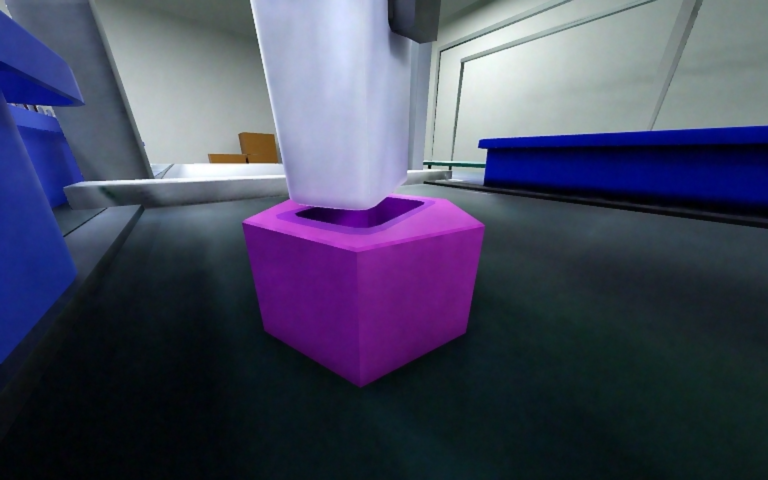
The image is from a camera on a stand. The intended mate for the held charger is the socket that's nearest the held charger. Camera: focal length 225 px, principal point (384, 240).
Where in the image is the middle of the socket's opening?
(368, 207)
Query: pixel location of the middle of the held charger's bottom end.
(358, 190)
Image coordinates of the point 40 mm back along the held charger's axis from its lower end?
(347, 21)
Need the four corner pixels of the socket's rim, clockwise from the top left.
(286, 214), (368, 194), (429, 201), (367, 230)
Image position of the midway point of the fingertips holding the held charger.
(354, 43)
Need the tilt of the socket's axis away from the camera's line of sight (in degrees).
78 degrees
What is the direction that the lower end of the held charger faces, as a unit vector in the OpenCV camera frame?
[0.01, 0.90, 0.44]
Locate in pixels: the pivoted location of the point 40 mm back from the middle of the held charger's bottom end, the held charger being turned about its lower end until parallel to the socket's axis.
(355, 29)
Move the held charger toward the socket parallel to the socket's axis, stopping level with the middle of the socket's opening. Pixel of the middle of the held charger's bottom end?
(359, 210)
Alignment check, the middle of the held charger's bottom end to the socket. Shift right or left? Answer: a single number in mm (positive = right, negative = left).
3.1
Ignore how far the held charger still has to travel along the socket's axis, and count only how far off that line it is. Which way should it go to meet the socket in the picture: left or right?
Right
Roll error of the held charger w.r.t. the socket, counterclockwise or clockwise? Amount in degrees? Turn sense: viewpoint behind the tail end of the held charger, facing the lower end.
Counterclockwise, 11 degrees
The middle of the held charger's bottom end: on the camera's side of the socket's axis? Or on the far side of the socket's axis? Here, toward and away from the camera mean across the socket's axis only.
Camera's side
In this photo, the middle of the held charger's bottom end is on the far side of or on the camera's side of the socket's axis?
Camera's side
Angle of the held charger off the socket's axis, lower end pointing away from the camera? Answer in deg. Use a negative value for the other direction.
5
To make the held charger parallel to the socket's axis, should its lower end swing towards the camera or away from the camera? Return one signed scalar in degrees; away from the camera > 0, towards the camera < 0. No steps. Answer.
-5
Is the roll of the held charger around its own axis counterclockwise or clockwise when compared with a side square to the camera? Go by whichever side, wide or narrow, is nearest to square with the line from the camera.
Clockwise
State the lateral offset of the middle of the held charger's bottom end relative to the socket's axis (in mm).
5.7 mm
